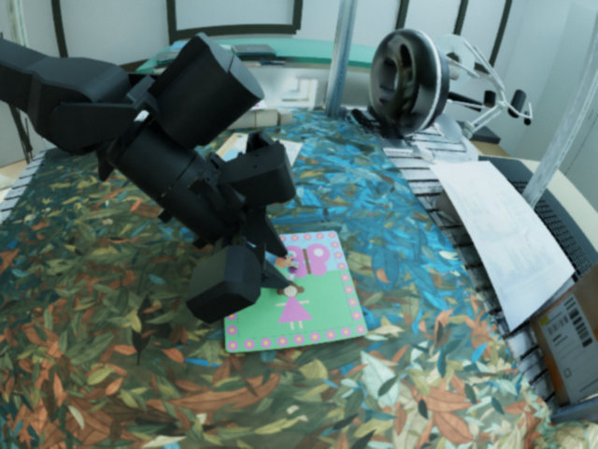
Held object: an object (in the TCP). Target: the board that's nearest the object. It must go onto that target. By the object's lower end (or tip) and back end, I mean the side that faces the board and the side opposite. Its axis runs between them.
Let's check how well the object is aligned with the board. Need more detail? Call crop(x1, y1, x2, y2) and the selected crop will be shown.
crop(170, 170, 430, 430)
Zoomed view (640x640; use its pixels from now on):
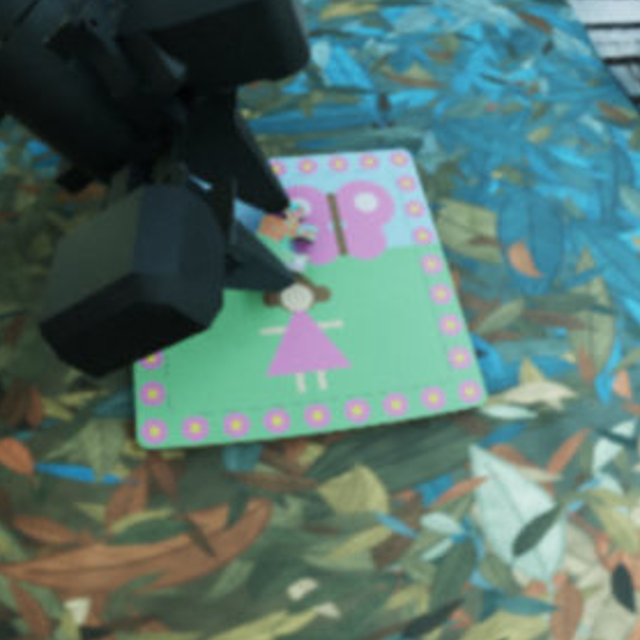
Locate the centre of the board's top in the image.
[293, 279]
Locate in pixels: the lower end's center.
[282, 246]
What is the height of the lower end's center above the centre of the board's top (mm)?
4.5 mm
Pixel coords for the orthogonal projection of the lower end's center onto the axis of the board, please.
[294, 274]
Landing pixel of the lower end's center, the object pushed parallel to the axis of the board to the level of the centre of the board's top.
[282, 251]
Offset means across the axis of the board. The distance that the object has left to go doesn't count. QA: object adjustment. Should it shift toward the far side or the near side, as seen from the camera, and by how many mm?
Near side, 14.7 mm
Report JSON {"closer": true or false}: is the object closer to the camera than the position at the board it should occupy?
{"closer": false}
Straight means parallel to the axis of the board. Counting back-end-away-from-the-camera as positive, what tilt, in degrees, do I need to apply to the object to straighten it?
-6.2 degrees
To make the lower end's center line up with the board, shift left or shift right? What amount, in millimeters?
Right, 6.3 mm
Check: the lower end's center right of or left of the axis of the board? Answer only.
Left
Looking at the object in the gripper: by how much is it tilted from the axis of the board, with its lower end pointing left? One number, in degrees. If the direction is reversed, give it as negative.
1.1
